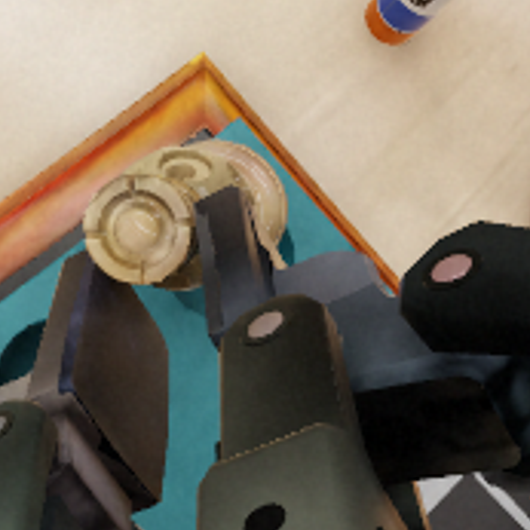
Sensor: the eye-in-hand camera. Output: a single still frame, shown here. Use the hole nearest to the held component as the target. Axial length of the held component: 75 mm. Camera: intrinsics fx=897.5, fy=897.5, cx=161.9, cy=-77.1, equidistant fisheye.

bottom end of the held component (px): (217, 208)
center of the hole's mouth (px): (228, 254)
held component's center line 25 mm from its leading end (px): (197, 212)
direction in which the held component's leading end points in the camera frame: [0.21, 0.28, 0.94]
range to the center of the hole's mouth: 21.9 cm
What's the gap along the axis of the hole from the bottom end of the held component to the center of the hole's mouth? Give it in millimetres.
Hard to tell at this size: about 13 to 36 mm. A closer look would help.
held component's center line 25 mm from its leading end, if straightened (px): (247, 186)
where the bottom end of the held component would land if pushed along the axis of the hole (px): (197, 224)
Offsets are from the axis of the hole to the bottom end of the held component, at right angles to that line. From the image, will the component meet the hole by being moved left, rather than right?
No
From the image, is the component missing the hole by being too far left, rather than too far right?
Yes
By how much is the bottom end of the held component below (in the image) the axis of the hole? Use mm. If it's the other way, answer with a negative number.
-7.2
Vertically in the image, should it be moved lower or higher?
Lower
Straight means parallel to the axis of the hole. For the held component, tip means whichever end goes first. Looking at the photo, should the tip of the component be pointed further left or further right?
It should be pointed further left.
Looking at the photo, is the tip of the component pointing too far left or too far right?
It's pointing too far right.
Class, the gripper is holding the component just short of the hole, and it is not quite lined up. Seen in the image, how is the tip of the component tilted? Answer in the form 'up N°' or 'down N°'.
up 11°
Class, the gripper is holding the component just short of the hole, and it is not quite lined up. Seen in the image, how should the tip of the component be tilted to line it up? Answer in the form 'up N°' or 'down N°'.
down 11°
